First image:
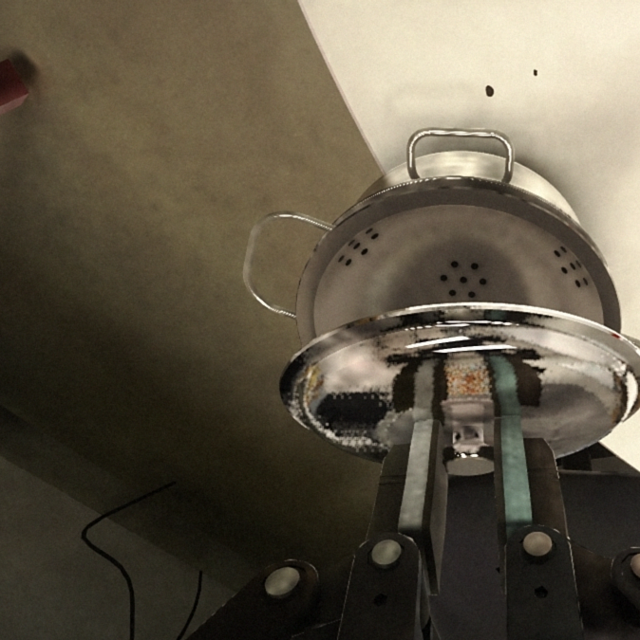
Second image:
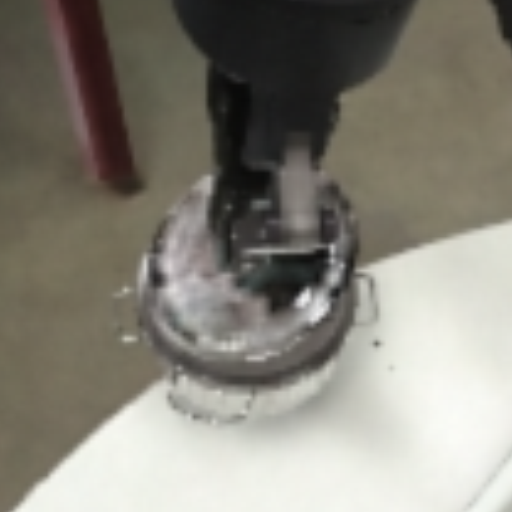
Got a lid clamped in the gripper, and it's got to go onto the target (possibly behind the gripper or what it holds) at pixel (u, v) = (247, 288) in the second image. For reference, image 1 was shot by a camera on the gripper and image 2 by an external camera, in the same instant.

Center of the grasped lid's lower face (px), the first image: [467, 401]
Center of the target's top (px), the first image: [458, 338]
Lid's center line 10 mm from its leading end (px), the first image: [468, 436]
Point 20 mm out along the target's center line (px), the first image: [454, 383]
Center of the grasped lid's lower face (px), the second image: [249, 258]
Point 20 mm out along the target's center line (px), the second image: [245, 262]
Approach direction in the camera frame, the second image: [-0.05, 0.42, 0.91]
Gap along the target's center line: 28.7 mm
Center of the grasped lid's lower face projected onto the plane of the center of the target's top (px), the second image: [251, 295]
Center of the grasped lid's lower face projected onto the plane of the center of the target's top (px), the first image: [471, 335]
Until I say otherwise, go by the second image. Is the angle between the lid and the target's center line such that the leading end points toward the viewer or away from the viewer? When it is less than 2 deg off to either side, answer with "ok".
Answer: Away
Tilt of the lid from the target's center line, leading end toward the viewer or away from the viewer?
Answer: Away
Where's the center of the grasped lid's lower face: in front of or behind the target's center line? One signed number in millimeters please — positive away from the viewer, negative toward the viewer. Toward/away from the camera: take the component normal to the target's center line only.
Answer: -4.0
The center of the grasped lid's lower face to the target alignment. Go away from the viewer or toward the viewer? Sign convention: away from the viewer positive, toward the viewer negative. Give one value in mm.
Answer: 4.0
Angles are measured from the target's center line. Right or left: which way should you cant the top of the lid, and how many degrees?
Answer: Right, 21 degrees
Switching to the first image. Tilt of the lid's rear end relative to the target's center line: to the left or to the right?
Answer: Right
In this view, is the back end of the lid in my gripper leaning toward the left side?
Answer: No
